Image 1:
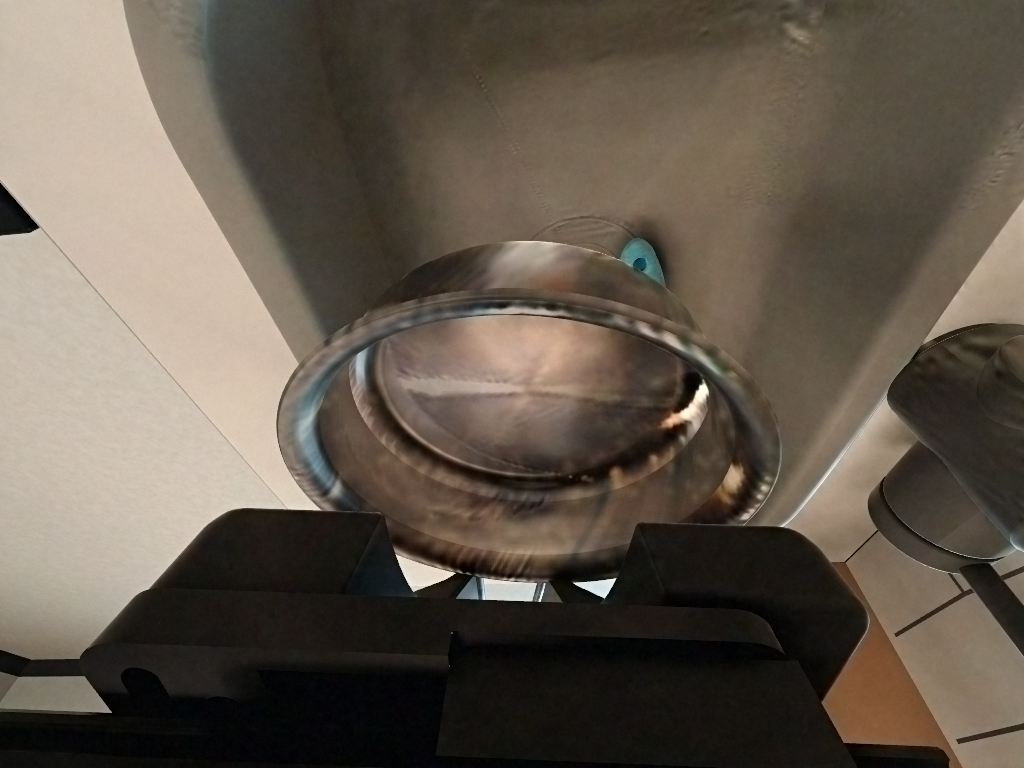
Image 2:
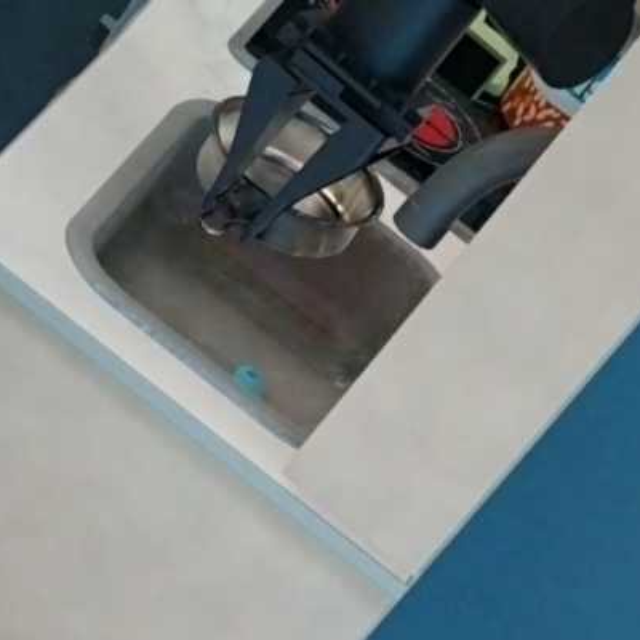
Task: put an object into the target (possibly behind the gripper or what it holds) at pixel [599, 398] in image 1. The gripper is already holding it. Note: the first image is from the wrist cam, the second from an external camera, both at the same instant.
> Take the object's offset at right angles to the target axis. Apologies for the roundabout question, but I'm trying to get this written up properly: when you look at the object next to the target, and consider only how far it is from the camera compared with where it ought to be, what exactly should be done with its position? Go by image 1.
Move it farther from the camera

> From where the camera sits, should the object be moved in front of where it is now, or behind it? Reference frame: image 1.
behind

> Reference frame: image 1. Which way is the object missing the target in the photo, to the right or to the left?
It's missing it to the left.

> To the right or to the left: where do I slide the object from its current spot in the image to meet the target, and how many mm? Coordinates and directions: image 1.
To the right, 20.6 mm

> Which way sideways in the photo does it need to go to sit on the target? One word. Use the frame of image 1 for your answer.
right

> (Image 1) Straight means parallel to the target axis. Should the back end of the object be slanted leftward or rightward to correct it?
It should be slanted rightward.

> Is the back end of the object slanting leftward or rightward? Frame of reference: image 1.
It slants leftward.

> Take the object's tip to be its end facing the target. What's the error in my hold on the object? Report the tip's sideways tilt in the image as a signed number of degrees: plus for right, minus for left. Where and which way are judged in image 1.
5°
